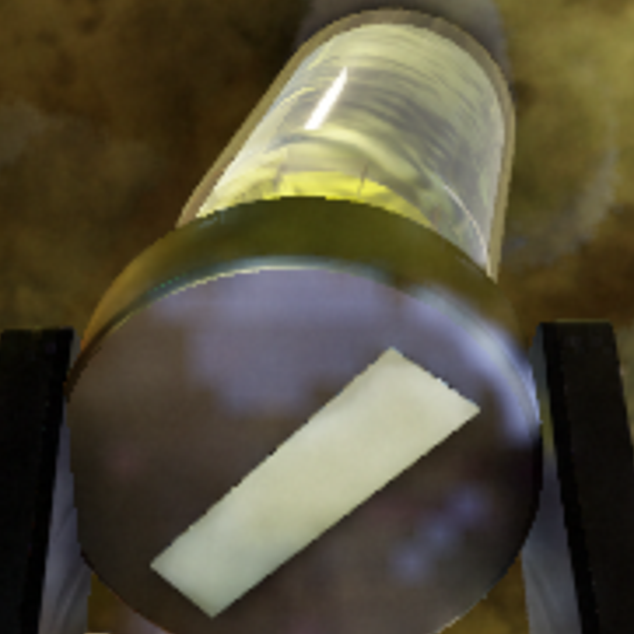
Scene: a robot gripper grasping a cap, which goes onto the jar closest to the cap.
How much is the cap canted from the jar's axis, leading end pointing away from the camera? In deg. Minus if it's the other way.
+1
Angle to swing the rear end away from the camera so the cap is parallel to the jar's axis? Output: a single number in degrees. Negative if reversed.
+1
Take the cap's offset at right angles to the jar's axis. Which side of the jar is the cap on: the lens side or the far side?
the lens side
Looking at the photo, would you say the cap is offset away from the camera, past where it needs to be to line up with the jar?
No
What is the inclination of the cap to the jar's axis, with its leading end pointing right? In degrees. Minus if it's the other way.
-6
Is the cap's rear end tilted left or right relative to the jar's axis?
right
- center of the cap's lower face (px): (303, 410)
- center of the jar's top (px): (312, 334)
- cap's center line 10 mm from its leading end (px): (300, 466)
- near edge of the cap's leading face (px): (364, 199)
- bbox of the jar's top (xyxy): [157, 181, 474, 468]
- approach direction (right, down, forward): [0.17, -0.50, 0.85]
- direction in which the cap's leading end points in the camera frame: [0.07, -0.51, 0.86]
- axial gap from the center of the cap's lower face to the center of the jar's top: 28 mm
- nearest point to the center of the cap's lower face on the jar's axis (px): (276, 457)
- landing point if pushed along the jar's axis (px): (336, 292)
